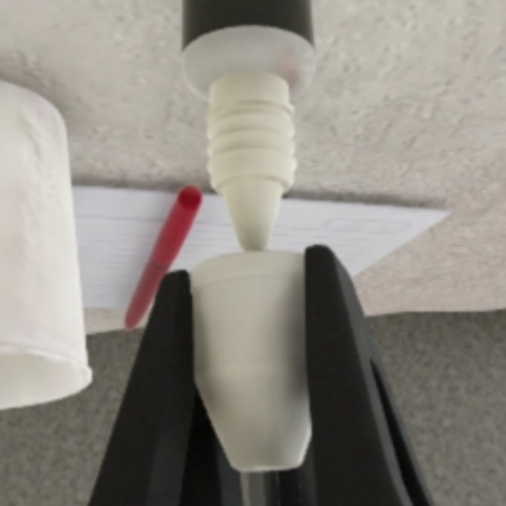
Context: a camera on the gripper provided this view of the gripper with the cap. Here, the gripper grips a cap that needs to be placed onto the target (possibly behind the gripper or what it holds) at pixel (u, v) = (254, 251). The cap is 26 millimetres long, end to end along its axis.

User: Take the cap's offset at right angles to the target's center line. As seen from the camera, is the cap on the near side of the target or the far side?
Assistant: far

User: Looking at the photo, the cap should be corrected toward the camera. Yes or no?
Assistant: Yes
